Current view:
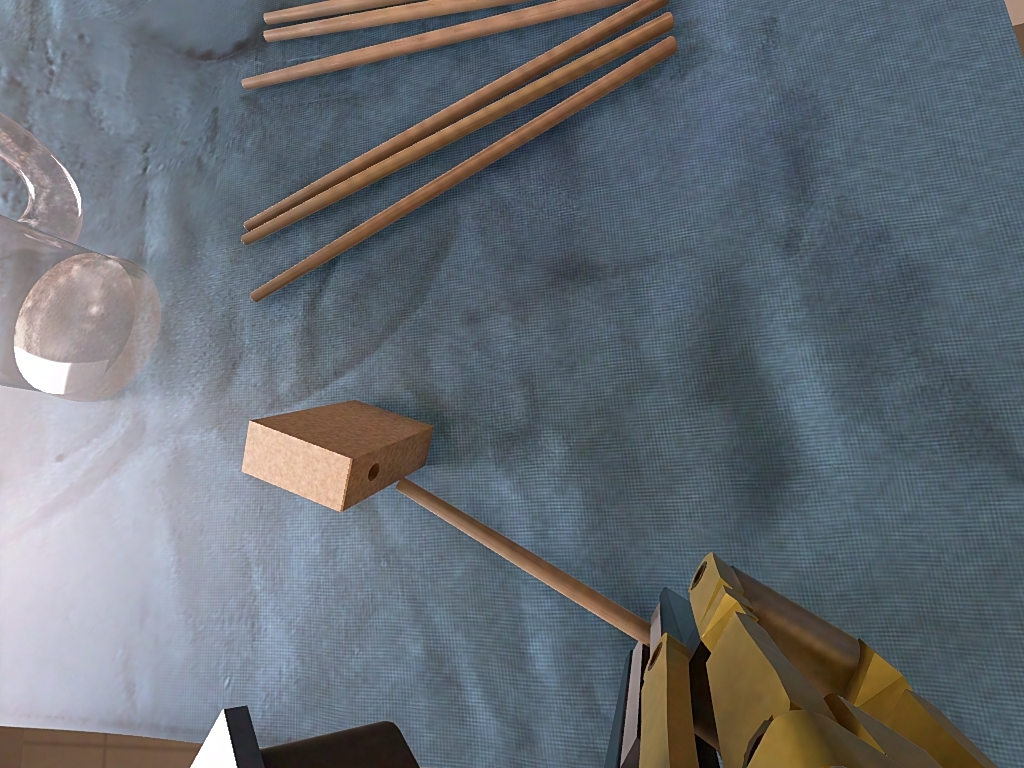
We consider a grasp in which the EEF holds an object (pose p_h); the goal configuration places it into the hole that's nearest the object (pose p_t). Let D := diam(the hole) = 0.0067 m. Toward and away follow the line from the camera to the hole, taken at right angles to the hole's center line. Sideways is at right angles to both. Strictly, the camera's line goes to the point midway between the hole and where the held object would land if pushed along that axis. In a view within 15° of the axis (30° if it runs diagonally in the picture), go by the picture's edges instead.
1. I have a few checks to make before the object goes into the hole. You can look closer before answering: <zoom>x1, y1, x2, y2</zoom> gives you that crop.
<zoom>350, 440, 460, 550</zoom>
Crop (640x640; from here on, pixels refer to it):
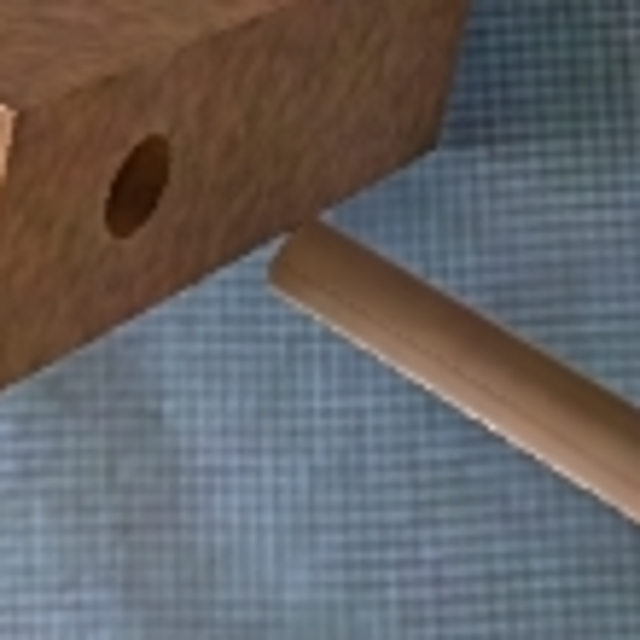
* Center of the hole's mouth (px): (138, 186)
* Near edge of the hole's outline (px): (114, 177)
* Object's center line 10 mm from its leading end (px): (421, 329)
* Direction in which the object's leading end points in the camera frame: [-0.87, -0.48, 0.15]
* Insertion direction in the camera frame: [-0.93, -0.27, 0.25]
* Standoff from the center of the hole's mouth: 6.7 mm
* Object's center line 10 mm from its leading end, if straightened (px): (427, 301)
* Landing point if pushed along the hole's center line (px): (195, 213)
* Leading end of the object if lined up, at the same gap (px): (234, 222)

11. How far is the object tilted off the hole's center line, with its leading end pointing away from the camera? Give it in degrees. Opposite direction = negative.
-9.3

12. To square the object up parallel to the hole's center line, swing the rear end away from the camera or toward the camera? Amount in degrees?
Toward, 9.3°

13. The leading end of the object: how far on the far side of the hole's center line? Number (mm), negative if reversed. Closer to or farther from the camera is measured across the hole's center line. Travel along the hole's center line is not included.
8.7

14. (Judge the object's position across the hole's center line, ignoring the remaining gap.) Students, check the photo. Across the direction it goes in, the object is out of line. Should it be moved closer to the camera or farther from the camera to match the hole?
Closer

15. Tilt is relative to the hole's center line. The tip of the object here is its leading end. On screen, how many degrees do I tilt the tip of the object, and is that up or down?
9.9°, down

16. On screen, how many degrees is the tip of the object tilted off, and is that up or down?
9.9°, up
